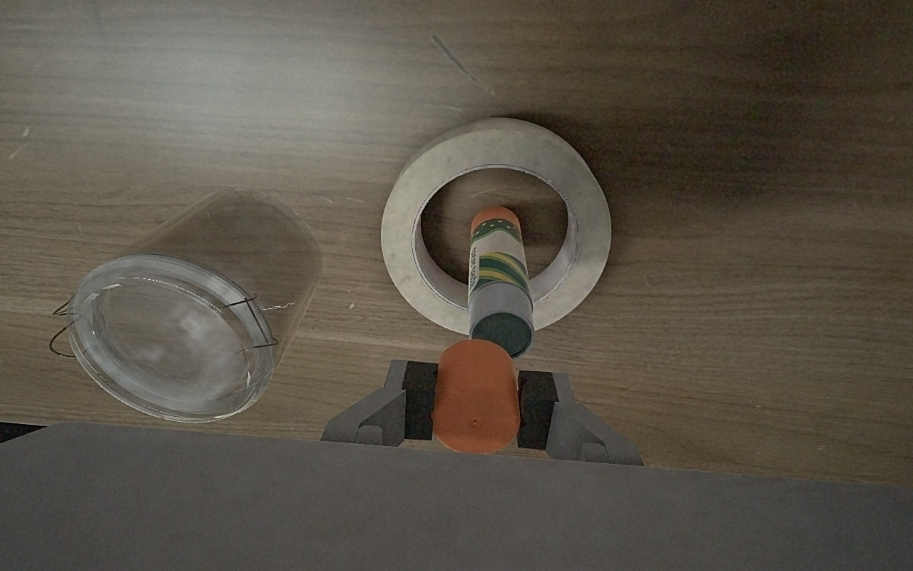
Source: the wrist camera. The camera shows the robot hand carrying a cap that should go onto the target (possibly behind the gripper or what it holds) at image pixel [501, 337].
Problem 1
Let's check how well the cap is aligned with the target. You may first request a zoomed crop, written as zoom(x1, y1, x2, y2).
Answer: zoom(340, 270, 540, 470)
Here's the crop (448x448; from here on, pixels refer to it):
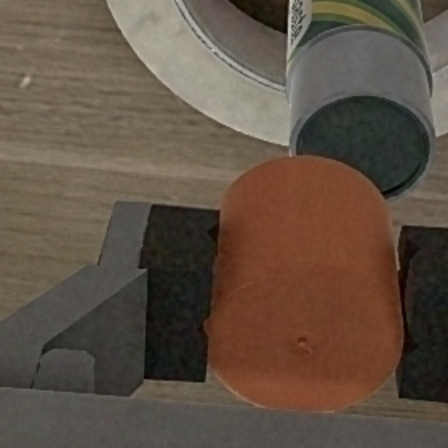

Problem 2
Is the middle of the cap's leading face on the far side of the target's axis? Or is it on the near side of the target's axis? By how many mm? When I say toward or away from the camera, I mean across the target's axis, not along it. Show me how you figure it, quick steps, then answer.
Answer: Leading end at [302, 229], target at [362, 151]
Gap along the axis ≈ 20.0 mm
Pushed straight on, it lands at [304, 148]
Its miss has a component of 3.2 px to the near side
Scale that way ≈ 4.87 px/mm
Offset = 3.2 / 4.87 = 0.7 mm
Answer: 0.7 mm to the near side

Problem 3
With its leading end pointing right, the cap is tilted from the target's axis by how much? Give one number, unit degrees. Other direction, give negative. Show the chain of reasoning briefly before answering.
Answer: Leading end at [302, 229]
20 mm back along its center line: [302, 322]
If it were straight, that would be at [300, 329]
The difference has a component of 1.9 px right
At about 7.51 px/mm, that's 1.9 / 7.51 = 0.3 mm
Its rear end leans asin(0.3 / 20) = 1° that way, so its leading end points left
Answer: -1

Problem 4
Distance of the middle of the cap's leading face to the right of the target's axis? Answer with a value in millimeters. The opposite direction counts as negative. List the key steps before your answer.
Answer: Leading end at [302, 229], target at [362, 151]
Gap along the axis ≈ 20.0 mm
Pushed straight on, it lands at [304, 148]
Its miss has a component of 58.4 px left
Scale that way ≈ 6.07 px/mm
Offset = 58.4 / 6.07 = 9.6 mm
Answer: -9.6

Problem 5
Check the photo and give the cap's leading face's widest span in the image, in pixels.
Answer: 178

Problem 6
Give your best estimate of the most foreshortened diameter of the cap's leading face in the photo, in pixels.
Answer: 143

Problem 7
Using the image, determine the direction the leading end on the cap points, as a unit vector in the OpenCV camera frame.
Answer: [0.04, -0.46, 0.89]

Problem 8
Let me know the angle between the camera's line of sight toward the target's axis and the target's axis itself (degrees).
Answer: 37
